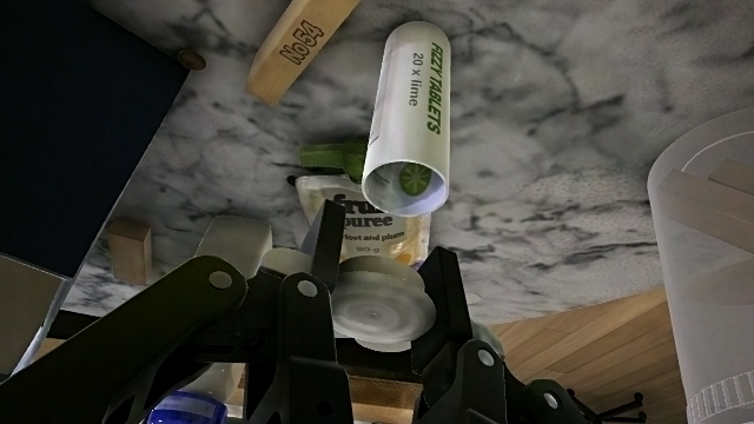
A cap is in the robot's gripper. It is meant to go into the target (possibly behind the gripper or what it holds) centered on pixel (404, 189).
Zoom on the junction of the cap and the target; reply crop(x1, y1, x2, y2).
crop(260, 90, 490, 320)
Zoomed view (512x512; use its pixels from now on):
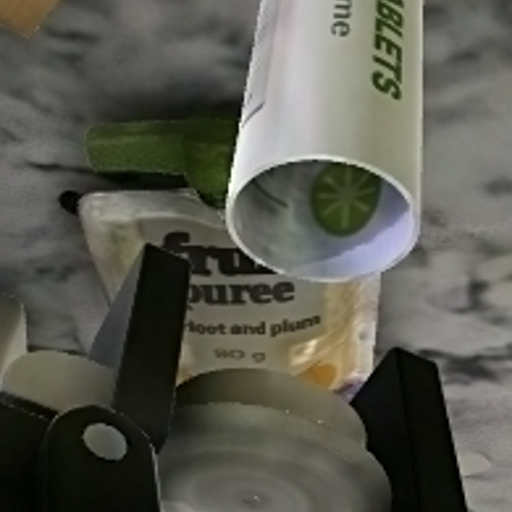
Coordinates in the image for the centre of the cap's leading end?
(263, 429)
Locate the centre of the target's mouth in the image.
(322, 222)
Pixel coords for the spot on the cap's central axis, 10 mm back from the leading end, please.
(252, 494)
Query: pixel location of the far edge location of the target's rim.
(315, 277)
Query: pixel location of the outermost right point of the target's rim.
(413, 231)
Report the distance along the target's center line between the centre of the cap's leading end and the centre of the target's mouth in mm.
35.5 mm
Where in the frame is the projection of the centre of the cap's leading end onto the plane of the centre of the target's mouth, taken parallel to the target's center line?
(286, 227)
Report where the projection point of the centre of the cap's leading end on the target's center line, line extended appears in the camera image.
(304, 426)
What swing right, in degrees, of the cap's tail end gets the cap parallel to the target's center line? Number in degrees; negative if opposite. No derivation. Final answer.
+3
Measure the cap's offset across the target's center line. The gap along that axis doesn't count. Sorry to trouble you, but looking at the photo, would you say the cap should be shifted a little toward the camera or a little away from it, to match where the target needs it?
toward
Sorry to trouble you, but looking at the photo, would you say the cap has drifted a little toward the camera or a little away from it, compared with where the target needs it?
away
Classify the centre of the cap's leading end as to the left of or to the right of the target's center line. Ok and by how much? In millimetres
5.3 mm left
